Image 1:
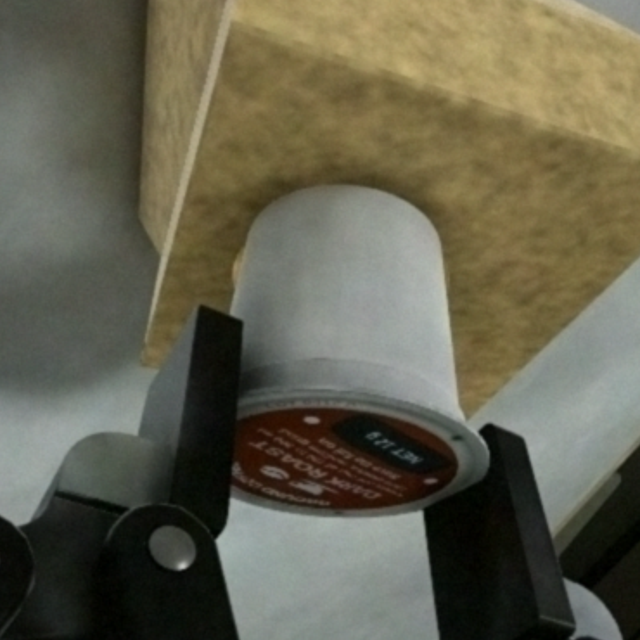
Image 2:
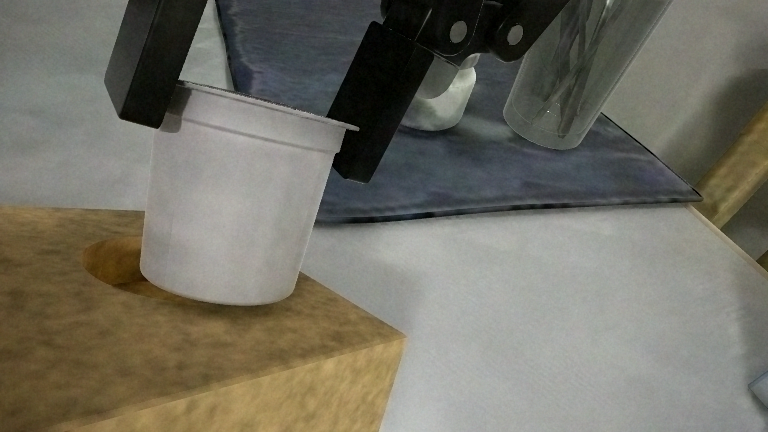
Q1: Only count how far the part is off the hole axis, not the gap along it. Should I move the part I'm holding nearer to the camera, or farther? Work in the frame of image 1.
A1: I should move it farther.

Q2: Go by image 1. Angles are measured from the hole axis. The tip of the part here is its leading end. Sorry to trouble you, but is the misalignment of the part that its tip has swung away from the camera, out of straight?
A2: No

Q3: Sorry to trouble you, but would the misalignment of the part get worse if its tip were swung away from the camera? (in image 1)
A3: No

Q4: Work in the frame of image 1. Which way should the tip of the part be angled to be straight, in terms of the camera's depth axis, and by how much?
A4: Away from the camera, 2°
